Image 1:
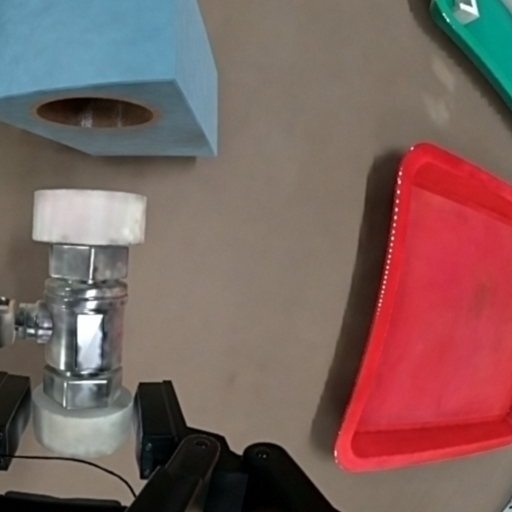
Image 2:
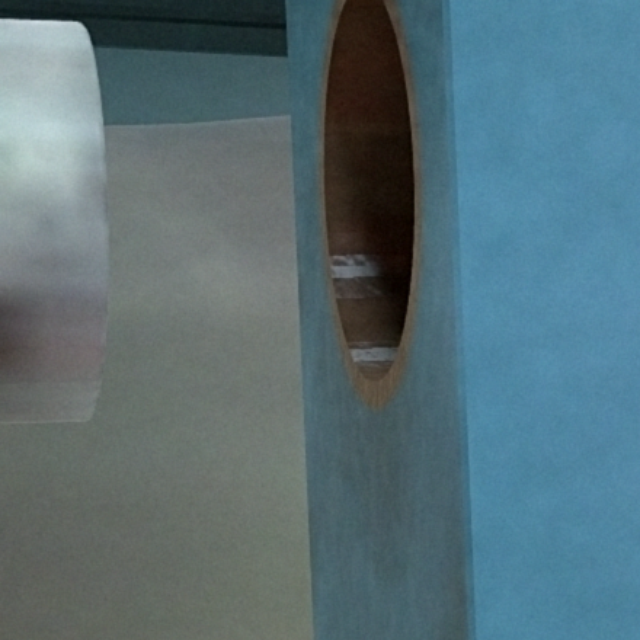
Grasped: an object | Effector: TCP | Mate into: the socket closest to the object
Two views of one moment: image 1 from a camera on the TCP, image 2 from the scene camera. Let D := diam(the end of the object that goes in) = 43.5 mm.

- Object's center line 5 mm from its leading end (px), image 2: (37, 222)
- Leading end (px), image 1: (90, 194)

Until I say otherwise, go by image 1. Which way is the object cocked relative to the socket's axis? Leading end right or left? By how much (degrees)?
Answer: Right, 1°

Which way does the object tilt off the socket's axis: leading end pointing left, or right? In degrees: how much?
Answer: Right, 1°
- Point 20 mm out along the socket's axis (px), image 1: (92, 164)
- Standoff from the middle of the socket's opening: 31 mm

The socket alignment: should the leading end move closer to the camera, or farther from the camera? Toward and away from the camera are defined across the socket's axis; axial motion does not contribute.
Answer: Closer
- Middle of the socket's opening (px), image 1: (94, 114)
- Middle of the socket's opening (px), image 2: (365, 184)
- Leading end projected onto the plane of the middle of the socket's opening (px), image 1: (94, 117)
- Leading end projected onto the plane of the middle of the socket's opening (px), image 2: (363, 218)

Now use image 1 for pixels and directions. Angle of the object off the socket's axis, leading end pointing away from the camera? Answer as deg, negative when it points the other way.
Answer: 1
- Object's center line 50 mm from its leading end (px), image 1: (85, 319)
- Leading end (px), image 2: (84, 223)
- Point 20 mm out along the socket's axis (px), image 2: (187, 186)
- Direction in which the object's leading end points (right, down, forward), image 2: [0.93, -0.03, 0.37]

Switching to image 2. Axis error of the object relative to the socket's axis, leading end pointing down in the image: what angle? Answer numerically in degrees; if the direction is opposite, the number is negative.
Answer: 1

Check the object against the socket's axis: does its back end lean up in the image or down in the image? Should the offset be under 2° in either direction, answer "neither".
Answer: neither
